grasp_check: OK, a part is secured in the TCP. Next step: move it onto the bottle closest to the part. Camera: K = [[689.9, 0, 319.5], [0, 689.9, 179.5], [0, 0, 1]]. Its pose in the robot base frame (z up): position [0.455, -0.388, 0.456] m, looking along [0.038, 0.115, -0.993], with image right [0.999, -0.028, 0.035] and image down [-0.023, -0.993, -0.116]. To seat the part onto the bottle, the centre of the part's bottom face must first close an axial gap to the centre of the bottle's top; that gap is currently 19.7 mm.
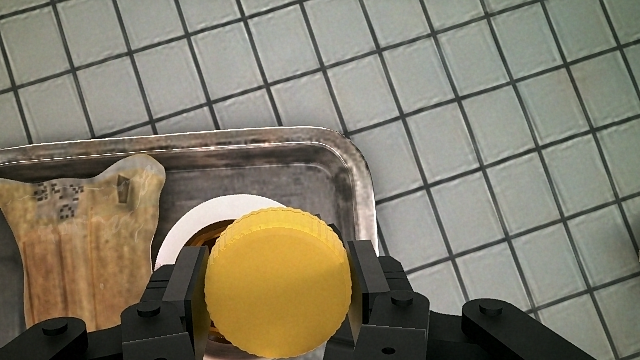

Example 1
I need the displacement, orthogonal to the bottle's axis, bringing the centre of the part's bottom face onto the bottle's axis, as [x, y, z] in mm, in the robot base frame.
[-15.6, -2.4, 0.0]
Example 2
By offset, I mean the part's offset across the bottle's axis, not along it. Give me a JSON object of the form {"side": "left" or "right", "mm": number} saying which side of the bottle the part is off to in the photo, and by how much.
{"side": "right", "mm": 15.5}
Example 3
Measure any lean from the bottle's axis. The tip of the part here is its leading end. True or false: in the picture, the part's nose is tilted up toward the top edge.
True
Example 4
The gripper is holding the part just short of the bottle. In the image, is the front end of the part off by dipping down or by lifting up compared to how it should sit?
up
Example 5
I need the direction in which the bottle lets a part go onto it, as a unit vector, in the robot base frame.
[0.00, 0.00, -1.00]
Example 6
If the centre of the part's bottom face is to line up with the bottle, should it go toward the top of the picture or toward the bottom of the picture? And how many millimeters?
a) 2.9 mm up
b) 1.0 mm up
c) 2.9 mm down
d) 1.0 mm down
c
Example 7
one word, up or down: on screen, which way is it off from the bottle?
up
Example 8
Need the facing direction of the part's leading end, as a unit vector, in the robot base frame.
[-0.01, 0.38, -0.93]
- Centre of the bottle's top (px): (229, 282)
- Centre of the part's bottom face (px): (278, 274)
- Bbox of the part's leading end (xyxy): [206, 206, 349, 338]
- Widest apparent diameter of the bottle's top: 113 px
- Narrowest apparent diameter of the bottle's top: 109 px
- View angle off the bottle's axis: 6°
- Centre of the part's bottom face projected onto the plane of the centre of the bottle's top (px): (280, 272)
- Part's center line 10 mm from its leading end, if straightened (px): (277, 274)
